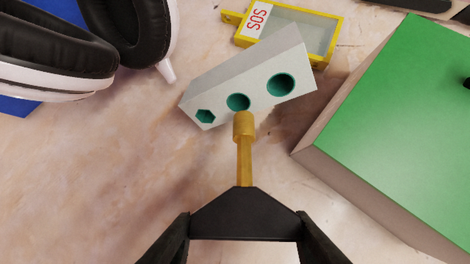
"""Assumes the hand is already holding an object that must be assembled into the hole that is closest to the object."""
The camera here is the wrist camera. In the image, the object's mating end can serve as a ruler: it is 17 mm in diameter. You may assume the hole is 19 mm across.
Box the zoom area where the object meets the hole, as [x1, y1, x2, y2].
[160, 40, 290, 170]
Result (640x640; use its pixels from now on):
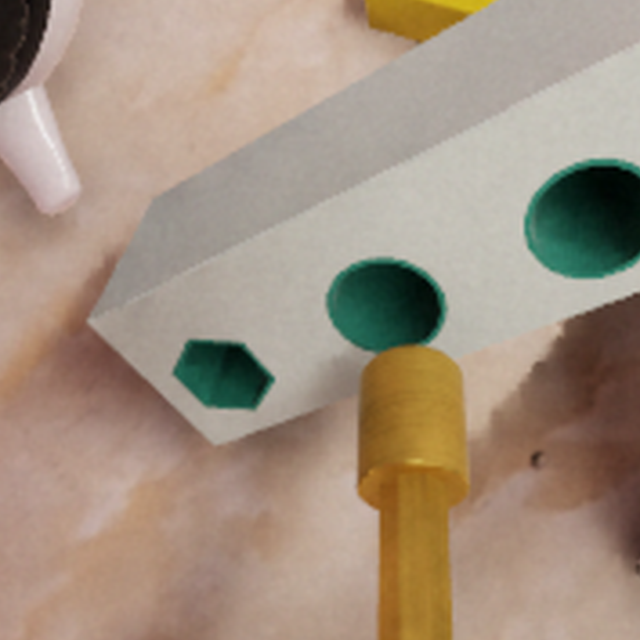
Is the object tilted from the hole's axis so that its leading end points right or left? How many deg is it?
Left, 6 degrees
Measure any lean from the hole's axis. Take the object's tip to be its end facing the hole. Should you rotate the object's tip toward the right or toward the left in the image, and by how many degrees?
Toward the right, 6°
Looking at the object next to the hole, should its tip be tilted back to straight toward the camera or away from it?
Its tip should be tilted back away from the camera.
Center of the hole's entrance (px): (386, 308)
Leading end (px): (411, 372)
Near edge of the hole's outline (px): (391, 263)
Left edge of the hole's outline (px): (332, 301)
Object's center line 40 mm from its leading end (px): (414, 606)
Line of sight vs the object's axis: 54 degrees
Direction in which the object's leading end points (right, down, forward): [0.02, -0.86, 0.51]
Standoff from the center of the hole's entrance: 14.3 mm
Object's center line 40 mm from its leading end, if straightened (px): (386, 580)
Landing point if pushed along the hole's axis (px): (417, 316)
